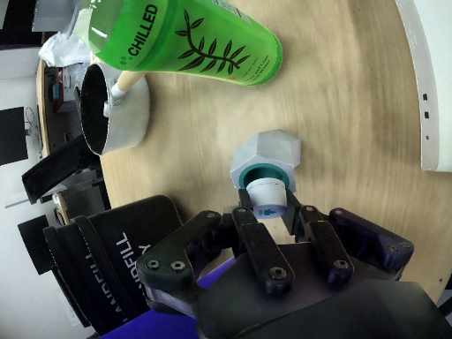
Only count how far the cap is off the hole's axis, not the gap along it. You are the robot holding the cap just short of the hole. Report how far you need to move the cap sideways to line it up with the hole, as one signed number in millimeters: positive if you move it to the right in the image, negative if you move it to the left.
-1.6 mm
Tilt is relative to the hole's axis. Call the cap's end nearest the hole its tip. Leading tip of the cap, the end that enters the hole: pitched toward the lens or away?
Toward the lens
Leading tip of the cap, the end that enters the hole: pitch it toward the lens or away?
Away
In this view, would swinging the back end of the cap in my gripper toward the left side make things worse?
No
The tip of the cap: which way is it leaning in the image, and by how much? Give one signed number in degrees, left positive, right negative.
7°
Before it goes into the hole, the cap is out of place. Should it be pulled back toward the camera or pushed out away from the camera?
Pushed out
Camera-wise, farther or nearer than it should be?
Nearer
